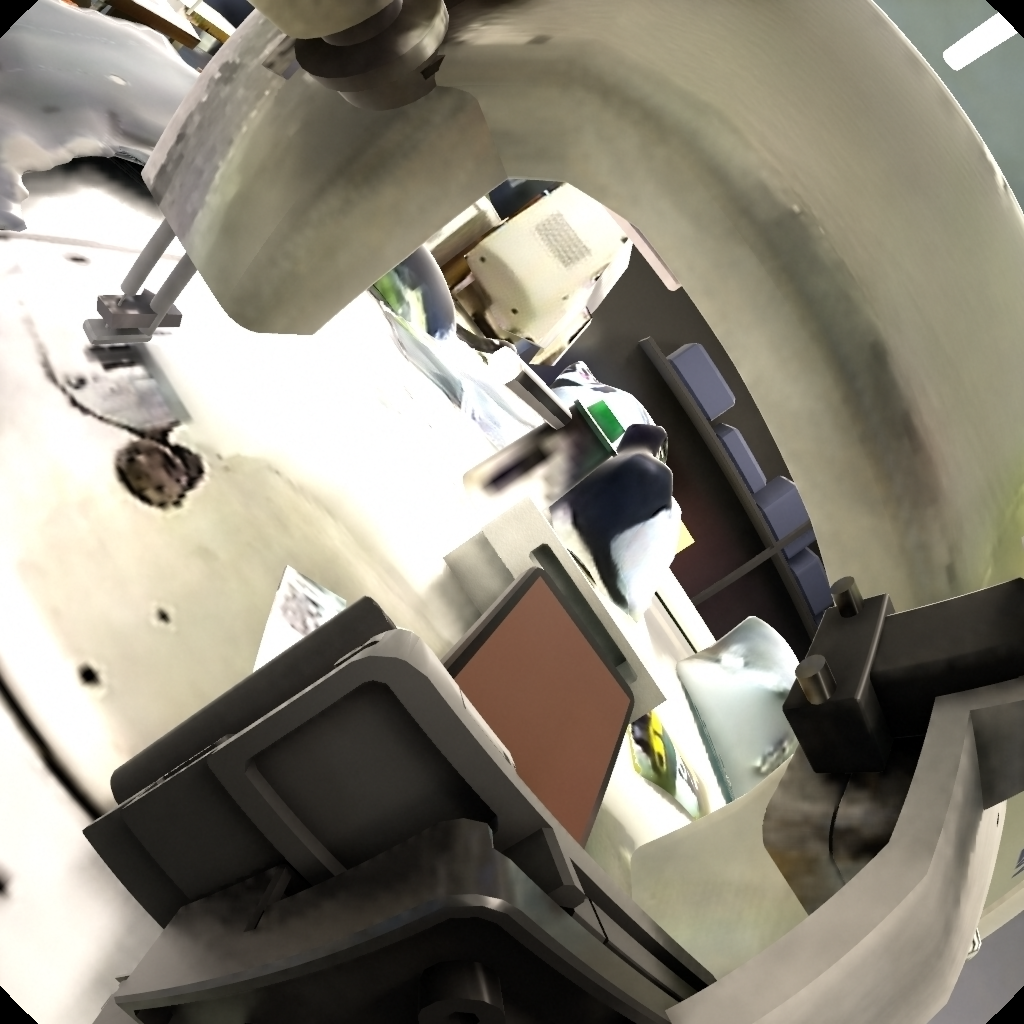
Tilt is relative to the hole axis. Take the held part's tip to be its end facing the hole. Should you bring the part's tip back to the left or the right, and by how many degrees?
The left, 25°

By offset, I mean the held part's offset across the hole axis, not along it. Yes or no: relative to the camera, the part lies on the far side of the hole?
Yes

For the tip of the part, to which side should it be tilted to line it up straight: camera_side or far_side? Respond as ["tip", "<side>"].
["tip", "far_side"]

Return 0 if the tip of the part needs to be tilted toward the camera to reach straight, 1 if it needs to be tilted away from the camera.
1

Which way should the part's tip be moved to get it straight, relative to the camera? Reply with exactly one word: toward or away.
away

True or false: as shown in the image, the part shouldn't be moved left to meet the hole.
True

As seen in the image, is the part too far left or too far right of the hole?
Too far left
